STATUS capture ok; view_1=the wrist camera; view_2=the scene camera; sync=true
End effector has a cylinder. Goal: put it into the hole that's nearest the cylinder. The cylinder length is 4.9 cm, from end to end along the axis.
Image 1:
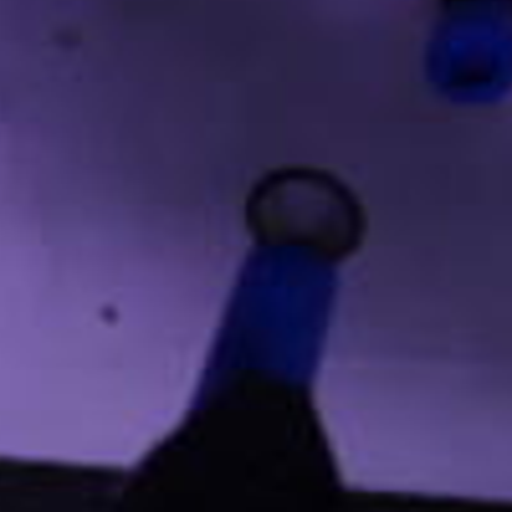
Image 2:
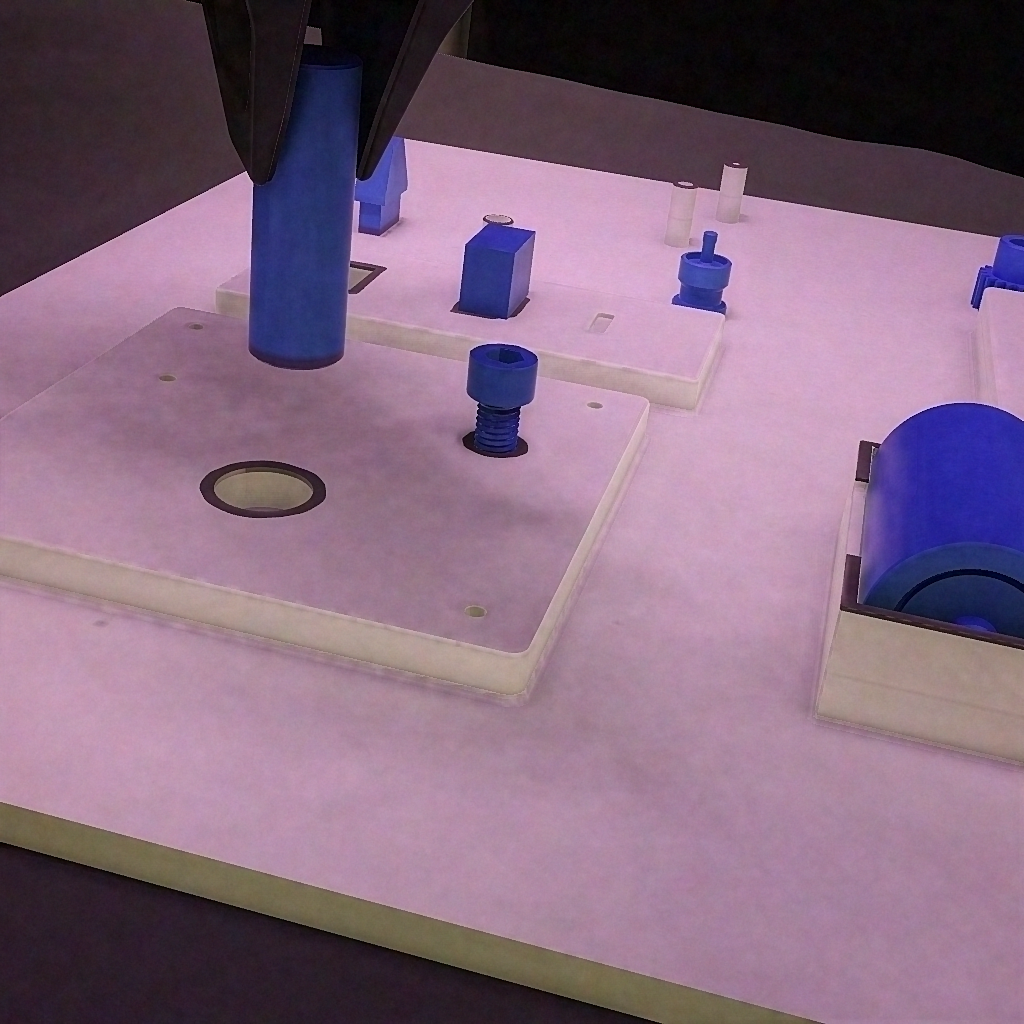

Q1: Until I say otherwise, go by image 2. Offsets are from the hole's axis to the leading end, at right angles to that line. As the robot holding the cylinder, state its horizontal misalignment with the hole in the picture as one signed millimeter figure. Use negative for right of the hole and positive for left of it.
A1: -4.7 mm
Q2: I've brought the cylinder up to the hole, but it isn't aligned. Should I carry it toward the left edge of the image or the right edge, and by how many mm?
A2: The left edge, 4.7 mm
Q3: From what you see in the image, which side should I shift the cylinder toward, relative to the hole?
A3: The left
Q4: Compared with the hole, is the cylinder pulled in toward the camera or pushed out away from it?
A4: Pushed out
